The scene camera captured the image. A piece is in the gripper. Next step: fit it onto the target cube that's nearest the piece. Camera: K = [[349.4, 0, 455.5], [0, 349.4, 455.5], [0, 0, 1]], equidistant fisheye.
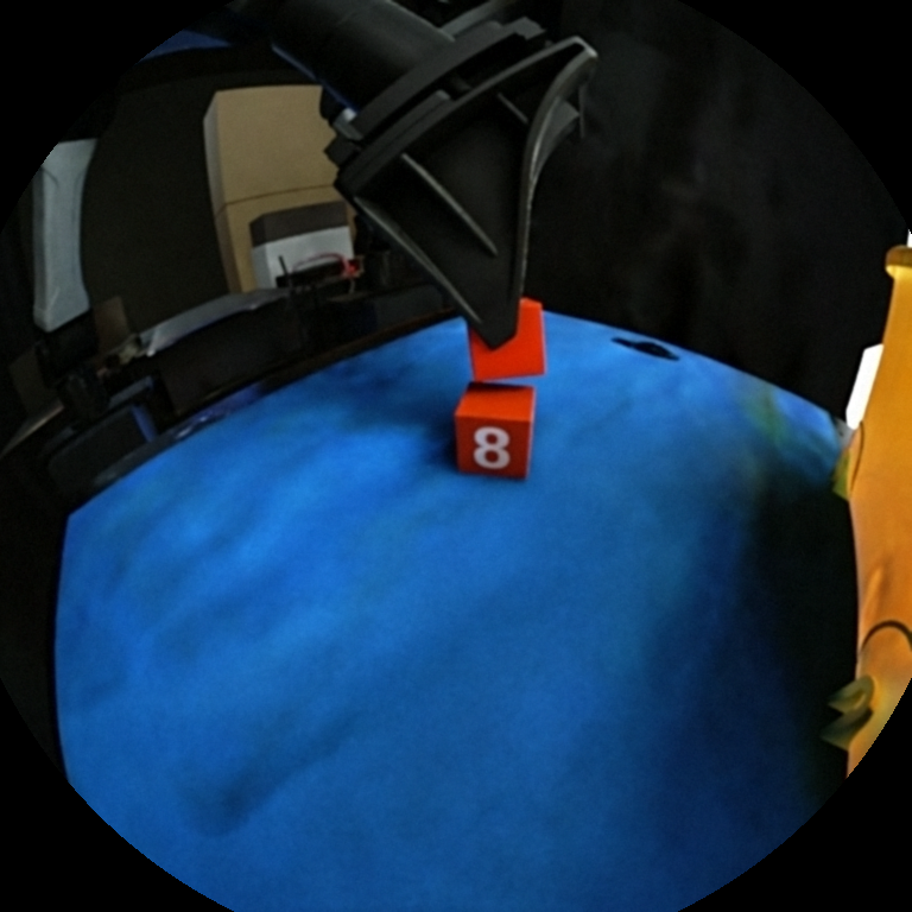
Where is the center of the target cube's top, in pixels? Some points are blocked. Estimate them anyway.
x=497, y=398
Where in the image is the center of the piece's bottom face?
x=505, y=369
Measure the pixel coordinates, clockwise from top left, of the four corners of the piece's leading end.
x=471, y=365, x=532, y=358, x=546, y=375, x=473, y=383
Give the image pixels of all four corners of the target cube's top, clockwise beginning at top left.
x=469, y=380, x=535, y=384, x=531, y=420, x=453, y=414
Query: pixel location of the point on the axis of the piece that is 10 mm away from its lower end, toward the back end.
x=503, y=347
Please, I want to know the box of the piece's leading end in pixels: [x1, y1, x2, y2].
[471, 358, 546, 383]
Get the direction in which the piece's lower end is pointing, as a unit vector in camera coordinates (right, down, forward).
[0.14, 0.86, 0.48]
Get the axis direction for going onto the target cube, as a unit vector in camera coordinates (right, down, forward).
[0.06, 0.79, 0.61]
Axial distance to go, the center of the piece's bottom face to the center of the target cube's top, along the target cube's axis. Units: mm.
5 mm
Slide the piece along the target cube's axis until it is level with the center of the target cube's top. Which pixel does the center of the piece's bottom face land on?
x=505, y=380
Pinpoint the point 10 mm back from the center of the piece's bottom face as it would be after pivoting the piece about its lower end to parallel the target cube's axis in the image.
x=506, y=348
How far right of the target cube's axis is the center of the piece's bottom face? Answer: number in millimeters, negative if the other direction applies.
4
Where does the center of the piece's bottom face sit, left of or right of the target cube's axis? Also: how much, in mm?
4 mm right
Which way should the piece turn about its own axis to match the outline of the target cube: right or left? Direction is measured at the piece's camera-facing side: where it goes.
Left
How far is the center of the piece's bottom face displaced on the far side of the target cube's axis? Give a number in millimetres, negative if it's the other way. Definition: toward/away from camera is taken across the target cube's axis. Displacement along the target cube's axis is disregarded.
17
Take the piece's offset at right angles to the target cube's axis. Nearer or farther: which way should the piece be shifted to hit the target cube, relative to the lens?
Nearer
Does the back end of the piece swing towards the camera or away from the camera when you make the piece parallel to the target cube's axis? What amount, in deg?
8° towards
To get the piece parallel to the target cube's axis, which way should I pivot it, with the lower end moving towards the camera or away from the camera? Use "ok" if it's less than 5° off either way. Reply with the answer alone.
Away
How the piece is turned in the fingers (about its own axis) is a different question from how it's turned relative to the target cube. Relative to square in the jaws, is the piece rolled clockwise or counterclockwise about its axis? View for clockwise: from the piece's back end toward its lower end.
Counterclockwise
